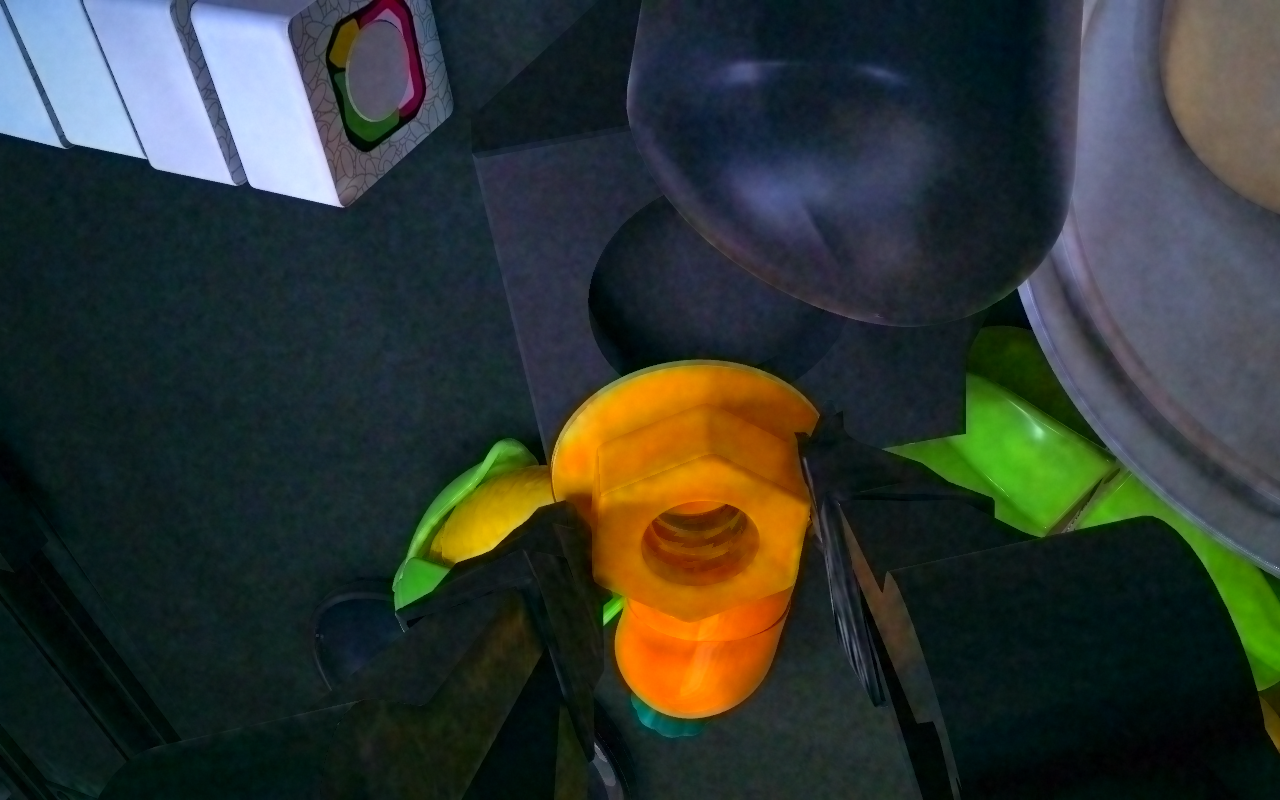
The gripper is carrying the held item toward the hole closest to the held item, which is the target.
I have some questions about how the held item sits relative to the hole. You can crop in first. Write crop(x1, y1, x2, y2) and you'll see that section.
crop(370, 30, 970, 630)
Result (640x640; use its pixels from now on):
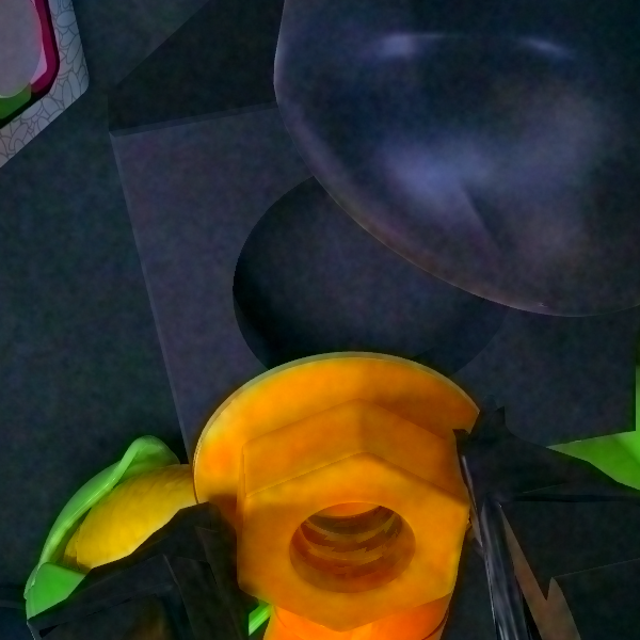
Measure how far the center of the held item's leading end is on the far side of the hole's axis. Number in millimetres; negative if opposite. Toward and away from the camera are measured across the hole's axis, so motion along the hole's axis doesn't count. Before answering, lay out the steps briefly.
Leading end at (343, 471), hole at (376, 286)
Gap along the axis ≈ 27.3 mm
Pushed straight in, it lands at (313, 336)
Its miss has a component of 32.9 px further from the camera
Scale that way ≈ 6.45 px/mm
Offset = 32.9 / 6.45 = 5.1 mm
Answer: 5.1
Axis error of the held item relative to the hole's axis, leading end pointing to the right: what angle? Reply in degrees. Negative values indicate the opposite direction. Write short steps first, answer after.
Leading end at (343, 471)
10 mm back along its center line: (350, 532)
If it were straight, that would be at (356, 530)
The difference has a component of 6.2 px to the left
At about 9.18 px/mm, that's 6.2 / 9.18 = 0.7 mm
Its back end leans asin(0.7 / 10) = 4° that way, so its leading end points to the right
Answer: 4
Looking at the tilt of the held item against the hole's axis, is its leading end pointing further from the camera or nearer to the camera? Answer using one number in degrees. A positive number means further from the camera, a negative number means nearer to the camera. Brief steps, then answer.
Leading end at (343, 471)
10 mm back along its center line: (350, 532)
If it were straight, that would be at (356, 530)
The difference has a component of 1.3 px further from the camera
At about 6.76 px/mm, that's 1.3 / 6.76 = 0.2 mm
Its back end leans asin(0.2 / 10) = 1° that way, so its leading end points nearer to the camera
Answer: -1
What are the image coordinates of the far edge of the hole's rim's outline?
(402, 396)
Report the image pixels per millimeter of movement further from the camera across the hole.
6.6
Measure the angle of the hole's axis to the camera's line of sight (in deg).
34 deg
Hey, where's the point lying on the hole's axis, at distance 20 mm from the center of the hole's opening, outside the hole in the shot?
(403, 379)
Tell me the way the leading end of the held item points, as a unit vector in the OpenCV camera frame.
[-0.05, -0.63, 0.78]
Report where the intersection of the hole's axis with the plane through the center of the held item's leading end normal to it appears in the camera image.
(414, 417)
